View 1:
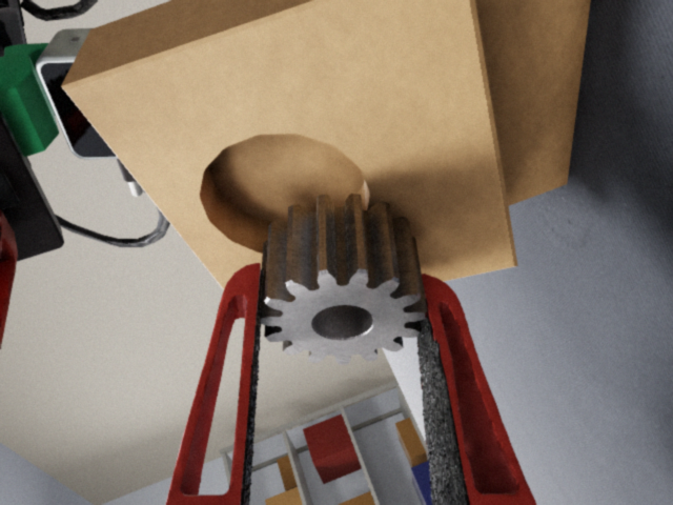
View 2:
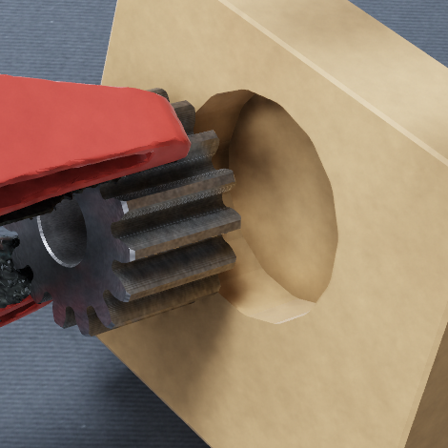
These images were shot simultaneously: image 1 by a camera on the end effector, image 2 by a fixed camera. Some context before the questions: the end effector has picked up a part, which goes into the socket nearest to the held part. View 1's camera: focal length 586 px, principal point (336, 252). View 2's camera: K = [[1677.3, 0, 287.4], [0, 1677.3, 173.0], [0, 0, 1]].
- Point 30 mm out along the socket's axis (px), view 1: (279, 293)
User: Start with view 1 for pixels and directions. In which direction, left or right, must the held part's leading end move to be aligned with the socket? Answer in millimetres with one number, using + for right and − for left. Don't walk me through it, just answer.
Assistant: -14.8
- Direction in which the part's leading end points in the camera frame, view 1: [-0.03, -0.76, 0.65]
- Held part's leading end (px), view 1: (339, 246)
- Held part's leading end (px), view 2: (171, 195)
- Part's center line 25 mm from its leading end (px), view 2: (63, 224)
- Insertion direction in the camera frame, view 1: [-0.01, -0.75, 0.66]
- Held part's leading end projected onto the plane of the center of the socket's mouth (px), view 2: (180, 192)
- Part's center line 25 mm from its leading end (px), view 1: (342, 321)
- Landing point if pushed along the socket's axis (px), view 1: (339, 240)
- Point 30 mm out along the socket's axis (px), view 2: (123, 244)
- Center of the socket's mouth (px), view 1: (285, 201)
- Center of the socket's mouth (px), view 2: (253, 207)
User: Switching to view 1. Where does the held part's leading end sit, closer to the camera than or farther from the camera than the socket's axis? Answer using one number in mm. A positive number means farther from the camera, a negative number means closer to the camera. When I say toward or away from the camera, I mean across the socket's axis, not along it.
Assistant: 14.5
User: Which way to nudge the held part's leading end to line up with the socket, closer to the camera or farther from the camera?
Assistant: Closer
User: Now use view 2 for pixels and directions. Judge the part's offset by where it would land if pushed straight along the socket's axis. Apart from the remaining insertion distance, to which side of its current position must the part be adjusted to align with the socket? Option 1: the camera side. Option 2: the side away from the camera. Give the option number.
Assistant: 1
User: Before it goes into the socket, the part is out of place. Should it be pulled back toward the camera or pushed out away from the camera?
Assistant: Pulled back
